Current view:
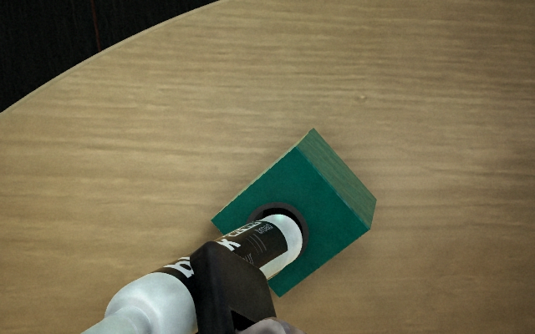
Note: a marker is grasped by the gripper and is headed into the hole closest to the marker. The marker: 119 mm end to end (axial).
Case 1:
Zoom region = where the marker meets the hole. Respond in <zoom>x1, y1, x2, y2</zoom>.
<zoom>200, 190, 340, 330</zoom>
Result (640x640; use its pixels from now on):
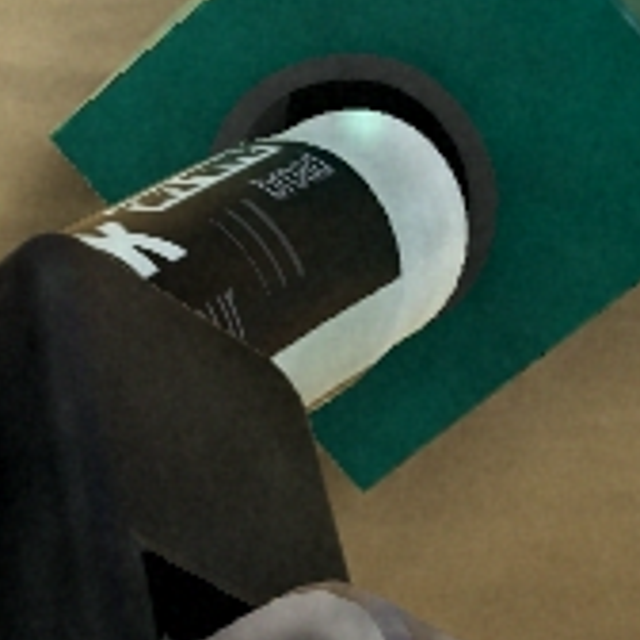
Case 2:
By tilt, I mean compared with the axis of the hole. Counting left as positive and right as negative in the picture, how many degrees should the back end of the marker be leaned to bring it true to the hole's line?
-6°
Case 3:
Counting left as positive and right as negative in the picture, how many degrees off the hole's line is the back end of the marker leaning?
6°
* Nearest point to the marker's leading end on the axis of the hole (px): [316, 240]
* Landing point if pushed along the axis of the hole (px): [380, 181]
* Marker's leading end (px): [352, 225]
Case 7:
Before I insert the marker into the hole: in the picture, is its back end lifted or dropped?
Lifted
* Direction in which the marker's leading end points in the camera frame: [0.33, -0.07, 0.94]
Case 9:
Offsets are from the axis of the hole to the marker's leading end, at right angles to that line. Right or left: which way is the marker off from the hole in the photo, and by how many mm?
Right, 3 mm
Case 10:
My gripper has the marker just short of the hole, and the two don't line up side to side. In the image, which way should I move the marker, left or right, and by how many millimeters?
Left, 3 mm
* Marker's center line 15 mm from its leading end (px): [286, 265]
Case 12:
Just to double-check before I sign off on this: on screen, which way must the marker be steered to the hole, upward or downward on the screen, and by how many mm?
Downward, 1 mm
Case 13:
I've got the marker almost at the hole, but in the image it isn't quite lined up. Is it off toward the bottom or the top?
top
